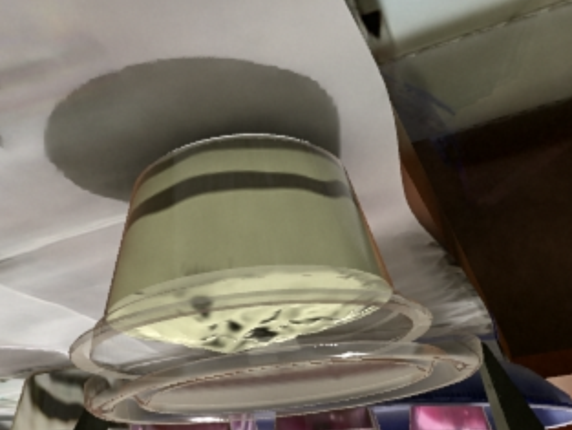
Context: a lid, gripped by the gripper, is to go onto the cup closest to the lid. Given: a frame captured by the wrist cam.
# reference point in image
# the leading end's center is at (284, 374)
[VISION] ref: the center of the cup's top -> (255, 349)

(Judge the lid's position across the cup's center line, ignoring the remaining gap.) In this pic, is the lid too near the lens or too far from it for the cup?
Too near
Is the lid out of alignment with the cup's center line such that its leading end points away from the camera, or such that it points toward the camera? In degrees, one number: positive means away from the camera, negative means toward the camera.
1
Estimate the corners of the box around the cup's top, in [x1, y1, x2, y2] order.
[66, 298, 433, 381]
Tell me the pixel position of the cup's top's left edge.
(75, 368)
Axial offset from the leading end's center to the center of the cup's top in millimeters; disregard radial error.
6.9 mm
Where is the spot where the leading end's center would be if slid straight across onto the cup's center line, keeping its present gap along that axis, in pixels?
(257, 381)
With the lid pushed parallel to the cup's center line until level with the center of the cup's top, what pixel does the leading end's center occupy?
(281, 341)
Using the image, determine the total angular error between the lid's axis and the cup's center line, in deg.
1°
